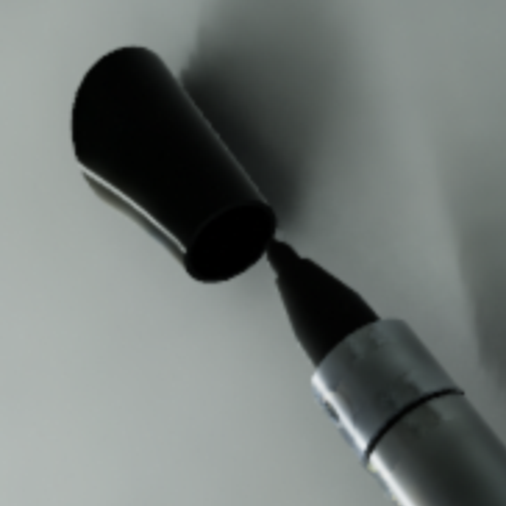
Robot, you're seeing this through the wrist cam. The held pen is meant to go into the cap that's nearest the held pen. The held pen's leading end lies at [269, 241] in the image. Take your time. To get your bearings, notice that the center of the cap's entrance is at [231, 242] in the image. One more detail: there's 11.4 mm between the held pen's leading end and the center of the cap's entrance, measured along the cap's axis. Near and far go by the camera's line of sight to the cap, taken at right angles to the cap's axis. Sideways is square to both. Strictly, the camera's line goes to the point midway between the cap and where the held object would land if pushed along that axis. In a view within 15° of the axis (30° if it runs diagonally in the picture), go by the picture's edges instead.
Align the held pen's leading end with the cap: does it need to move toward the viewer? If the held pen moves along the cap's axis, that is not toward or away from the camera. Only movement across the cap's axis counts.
No

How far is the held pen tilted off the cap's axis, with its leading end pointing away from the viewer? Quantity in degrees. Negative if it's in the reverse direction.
-3

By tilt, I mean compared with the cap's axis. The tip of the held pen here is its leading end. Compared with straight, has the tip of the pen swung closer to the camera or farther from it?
closer

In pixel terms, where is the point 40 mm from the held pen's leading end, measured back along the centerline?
[433, 454]

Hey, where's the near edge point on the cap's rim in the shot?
[212, 219]

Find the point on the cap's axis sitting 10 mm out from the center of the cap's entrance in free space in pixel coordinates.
[264, 284]

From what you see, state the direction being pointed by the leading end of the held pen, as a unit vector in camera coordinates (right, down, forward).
[-0.56, -0.66, 0.51]

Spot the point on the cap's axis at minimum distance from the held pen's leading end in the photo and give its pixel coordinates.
[269, 291]

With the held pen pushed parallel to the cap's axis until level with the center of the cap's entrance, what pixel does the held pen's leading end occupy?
[229, 192]

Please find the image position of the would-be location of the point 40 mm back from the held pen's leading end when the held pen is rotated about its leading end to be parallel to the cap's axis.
[434, 443]
